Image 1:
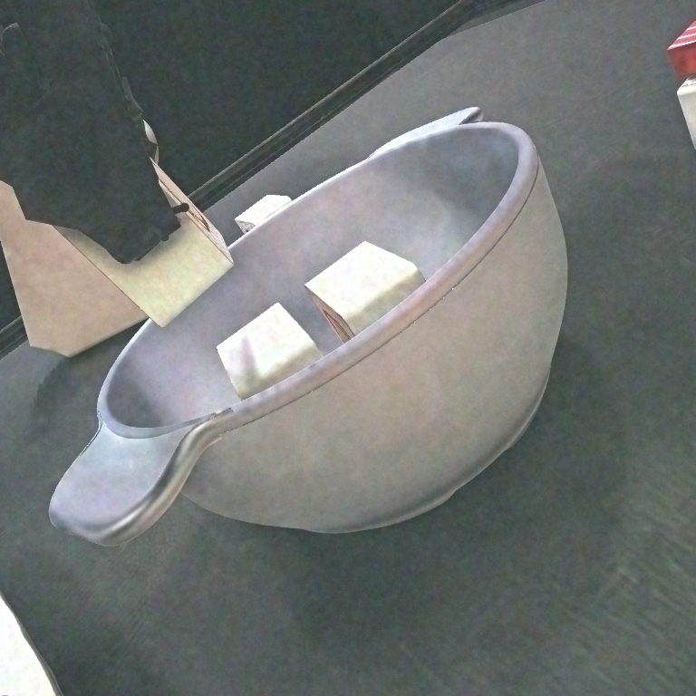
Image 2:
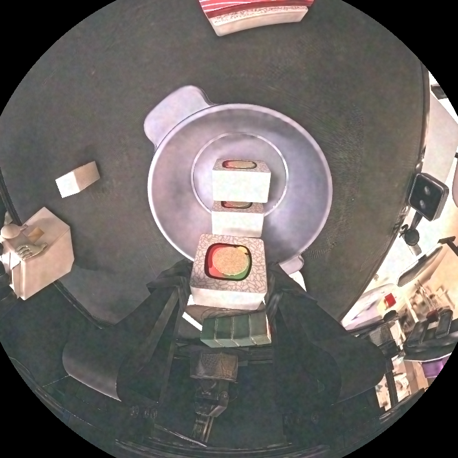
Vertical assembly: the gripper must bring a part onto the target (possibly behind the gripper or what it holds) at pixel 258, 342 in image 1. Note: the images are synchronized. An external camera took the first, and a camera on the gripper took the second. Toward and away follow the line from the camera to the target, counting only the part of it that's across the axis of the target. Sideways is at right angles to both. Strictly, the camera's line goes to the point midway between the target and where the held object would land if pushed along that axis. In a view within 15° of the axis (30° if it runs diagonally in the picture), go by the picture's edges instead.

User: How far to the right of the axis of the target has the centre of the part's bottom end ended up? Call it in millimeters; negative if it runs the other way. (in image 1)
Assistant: 8.8

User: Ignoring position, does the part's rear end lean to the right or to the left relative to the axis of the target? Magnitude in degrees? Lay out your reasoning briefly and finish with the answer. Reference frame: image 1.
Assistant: Leading end at (270, 298)
30 mm back along its center line: (185, 207)
If it were straight, that would be at (198, 198)
The difference has a component of 15.7 px to the left
At about 4.29 px/mm, that's 15.7 / 4.29 = 3.7 mm
Its rear end leans asin(3.7 / 30) = 7° that way, so its leading end points to the right
So: left, 7°

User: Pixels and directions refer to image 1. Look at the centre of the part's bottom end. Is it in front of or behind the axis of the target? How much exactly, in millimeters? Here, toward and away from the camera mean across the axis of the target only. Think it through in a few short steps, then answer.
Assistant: Image 1: leading end at (270, 298), target at (258, 342)
Image 2: leading end at (232, 219), target at (237, 225)
Let g be the gap along the axis, d the offset away from image 1's camera, and s the offset to the right in image 1
s ≈ 8.8 mm
In image 1 it looks 7.1 mm out along the axis: 0.94 g + 0.34 d - 0.01 s = 7.1
In image 2 it looks -3.3 mm across the axis (right is positive): -1.0 d + 0.03 s = -3.3
Solving: g = 6.4 mm, d = 3.6 mm
So: behind, 3.6 mm
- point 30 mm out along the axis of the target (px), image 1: (185, 244)
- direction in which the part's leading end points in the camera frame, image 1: [0.61, 0.67, 0.42]
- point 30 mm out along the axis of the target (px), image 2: (237, 253)
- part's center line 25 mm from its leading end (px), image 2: (230, 247)
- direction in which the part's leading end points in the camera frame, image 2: [0.07, -0.67, 0.74]
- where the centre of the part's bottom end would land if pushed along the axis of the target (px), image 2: (233, 214)
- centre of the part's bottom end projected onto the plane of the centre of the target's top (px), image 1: (283, 317)

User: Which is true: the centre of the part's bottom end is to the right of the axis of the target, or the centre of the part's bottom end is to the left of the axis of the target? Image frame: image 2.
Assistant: left

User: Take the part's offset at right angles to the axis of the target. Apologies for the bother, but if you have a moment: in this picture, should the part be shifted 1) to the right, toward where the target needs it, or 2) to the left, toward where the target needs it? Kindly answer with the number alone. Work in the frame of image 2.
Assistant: 1
